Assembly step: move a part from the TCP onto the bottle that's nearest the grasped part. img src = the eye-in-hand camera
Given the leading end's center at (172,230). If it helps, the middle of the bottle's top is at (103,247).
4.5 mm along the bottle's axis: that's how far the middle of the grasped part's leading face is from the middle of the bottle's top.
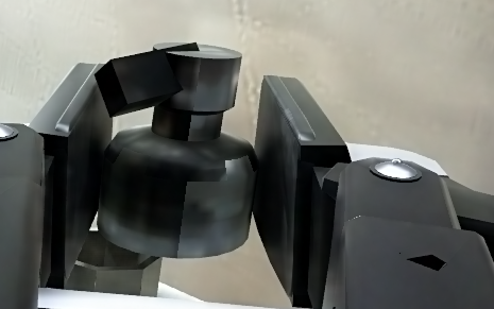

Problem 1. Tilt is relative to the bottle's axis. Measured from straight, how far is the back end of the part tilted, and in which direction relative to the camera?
2°, toward the camera
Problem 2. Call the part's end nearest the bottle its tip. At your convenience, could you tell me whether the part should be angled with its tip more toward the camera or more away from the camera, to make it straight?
Toward
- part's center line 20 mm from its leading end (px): (188,113)
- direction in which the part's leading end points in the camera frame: [-0.13, 0.96, 0.24]
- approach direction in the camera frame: [-0.13, 0.97, 0.20]
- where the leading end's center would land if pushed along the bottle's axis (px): (169,255)
